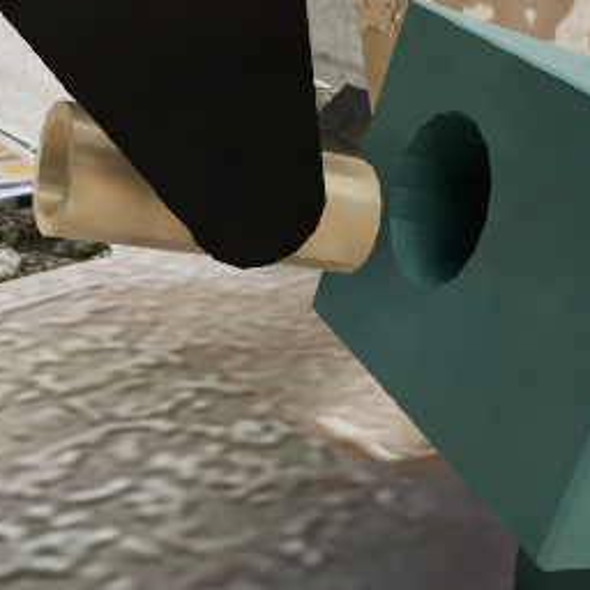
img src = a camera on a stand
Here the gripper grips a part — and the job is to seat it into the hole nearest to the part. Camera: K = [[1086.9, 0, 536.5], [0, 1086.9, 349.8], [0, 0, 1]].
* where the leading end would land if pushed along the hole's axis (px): (436, 231)
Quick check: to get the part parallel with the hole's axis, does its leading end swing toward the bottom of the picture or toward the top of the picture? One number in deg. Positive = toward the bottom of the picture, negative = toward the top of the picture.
1
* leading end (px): (350, 216)
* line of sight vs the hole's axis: 57°
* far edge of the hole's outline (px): (391, 192)
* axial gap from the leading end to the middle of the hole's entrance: 7.5 mm
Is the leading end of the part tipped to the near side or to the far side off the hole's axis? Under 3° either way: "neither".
neither
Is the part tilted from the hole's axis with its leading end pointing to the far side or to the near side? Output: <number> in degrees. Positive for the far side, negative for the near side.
1
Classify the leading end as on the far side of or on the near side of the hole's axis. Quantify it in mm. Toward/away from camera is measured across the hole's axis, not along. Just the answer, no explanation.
0.6 mm to the near side
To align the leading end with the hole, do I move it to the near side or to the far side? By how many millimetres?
0.6 mm to the far side
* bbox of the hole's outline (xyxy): [389, 111, 491, 288]
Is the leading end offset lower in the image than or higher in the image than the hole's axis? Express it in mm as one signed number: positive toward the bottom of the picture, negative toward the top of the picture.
2.4
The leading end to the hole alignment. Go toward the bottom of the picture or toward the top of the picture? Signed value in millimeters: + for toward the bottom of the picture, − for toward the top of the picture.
-2.4
